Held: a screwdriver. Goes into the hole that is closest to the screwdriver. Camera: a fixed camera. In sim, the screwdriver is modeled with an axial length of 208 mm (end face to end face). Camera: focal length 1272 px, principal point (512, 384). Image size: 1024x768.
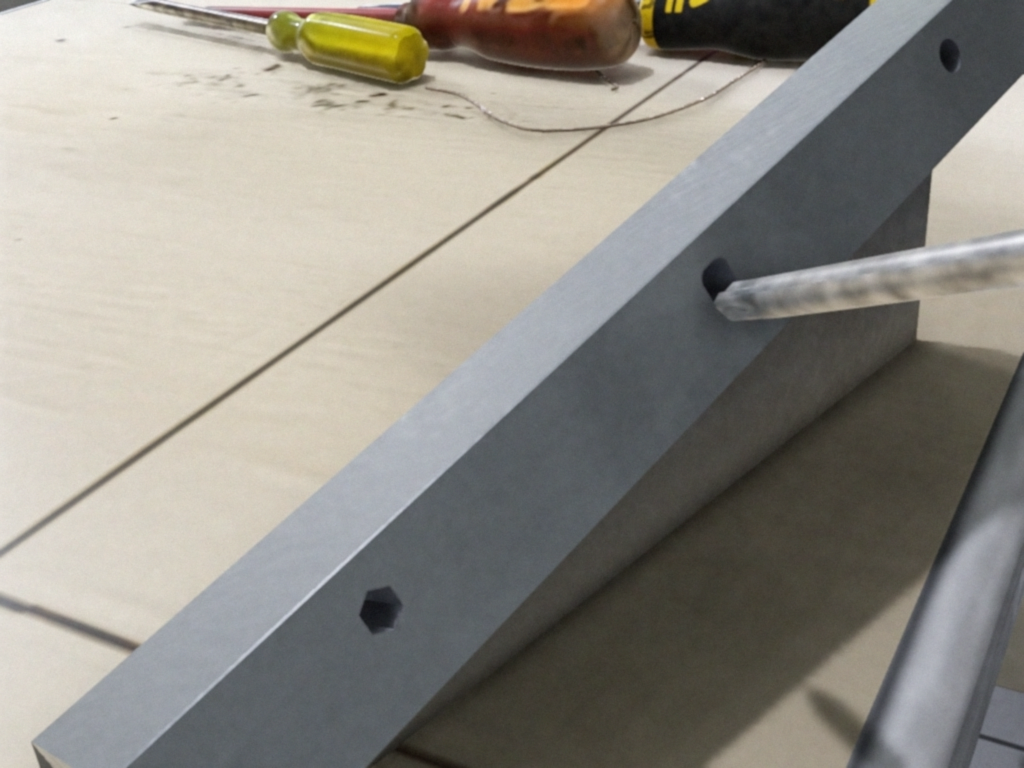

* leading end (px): (717, 303)
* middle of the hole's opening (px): (719, 280)
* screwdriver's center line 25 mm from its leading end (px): (815, 288)
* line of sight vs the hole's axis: 45 degrees
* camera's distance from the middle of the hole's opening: 19.0 cm
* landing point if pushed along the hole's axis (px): (704, 306)
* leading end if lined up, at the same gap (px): (732, 278)
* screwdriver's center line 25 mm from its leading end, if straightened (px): (855, 280)
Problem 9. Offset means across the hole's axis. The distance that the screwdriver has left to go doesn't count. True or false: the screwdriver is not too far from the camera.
True
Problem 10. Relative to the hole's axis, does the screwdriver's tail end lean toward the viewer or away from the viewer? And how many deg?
15 degrees toward
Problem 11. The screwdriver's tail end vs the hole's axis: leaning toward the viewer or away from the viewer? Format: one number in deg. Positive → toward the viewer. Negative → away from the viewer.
15
